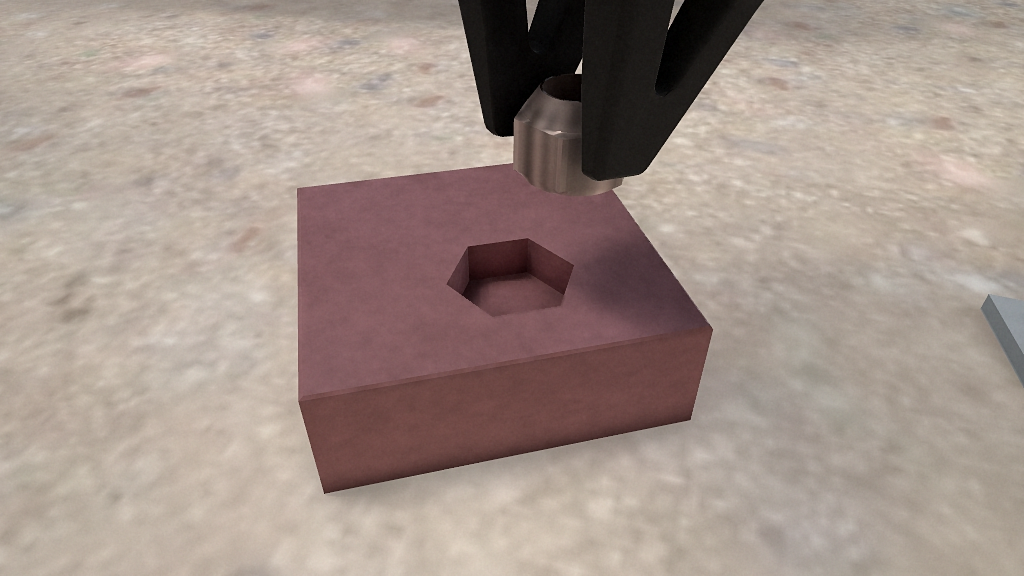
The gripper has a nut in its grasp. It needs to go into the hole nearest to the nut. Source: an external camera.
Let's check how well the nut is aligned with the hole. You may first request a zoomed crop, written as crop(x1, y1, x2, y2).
crop(350, 0, 770, 420)
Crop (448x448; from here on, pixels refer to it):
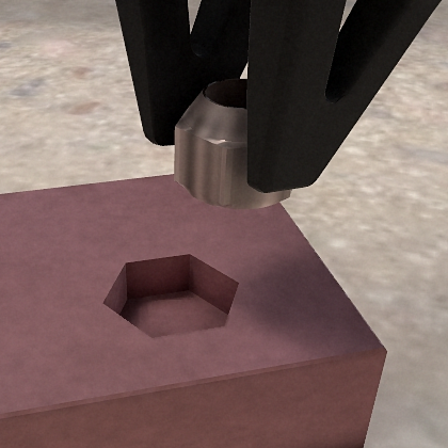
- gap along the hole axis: 23.8 mm
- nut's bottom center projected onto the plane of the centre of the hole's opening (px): (229, 294)
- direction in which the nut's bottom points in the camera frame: [-0.01, 0.80, 0.61]
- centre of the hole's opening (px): (172, 292)
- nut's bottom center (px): (237, 182)
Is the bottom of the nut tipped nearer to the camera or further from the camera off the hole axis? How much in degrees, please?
1 degree nearer
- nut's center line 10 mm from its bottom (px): (241, 126)
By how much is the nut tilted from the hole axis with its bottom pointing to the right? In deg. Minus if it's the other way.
-1
